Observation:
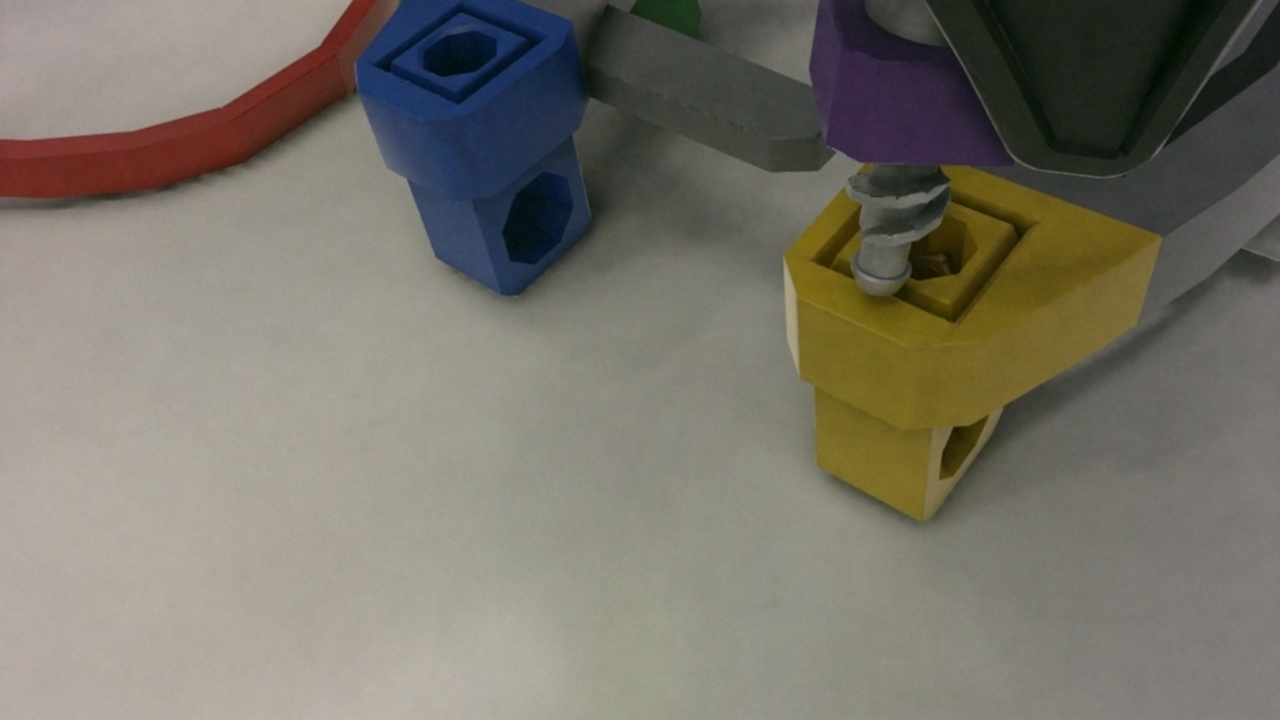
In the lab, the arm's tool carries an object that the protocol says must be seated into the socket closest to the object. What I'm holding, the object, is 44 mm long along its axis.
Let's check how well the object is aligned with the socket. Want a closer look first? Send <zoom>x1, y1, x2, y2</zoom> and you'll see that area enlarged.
<zoom>630, 20, 1060, 450</zoom>
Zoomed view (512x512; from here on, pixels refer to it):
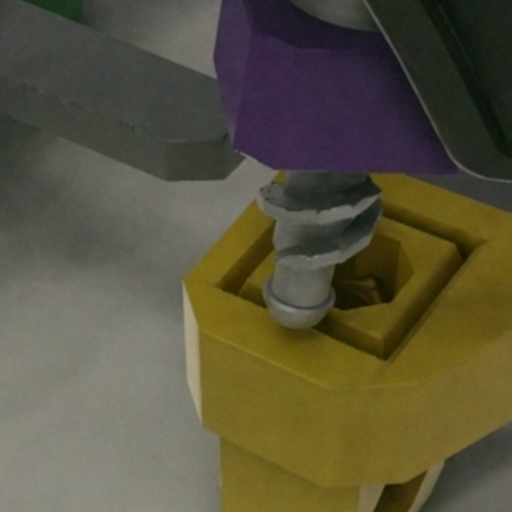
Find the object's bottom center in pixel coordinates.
(294, 313)
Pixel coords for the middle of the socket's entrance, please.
(350, 261)
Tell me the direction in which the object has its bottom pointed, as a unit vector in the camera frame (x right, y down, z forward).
[-0.04, 0.73, 0.68]
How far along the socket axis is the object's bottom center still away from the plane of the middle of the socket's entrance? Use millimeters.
2.2 mm
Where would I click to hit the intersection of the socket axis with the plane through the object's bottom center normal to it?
(352, 246)
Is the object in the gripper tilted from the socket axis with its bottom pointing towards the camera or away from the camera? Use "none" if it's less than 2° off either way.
Towards
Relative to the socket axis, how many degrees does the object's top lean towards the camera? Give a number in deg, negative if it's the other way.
-8
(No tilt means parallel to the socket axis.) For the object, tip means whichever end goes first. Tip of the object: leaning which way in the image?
Left
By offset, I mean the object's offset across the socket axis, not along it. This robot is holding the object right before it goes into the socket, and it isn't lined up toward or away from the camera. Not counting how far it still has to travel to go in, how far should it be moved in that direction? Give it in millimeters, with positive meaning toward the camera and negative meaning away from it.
-9.9 mm
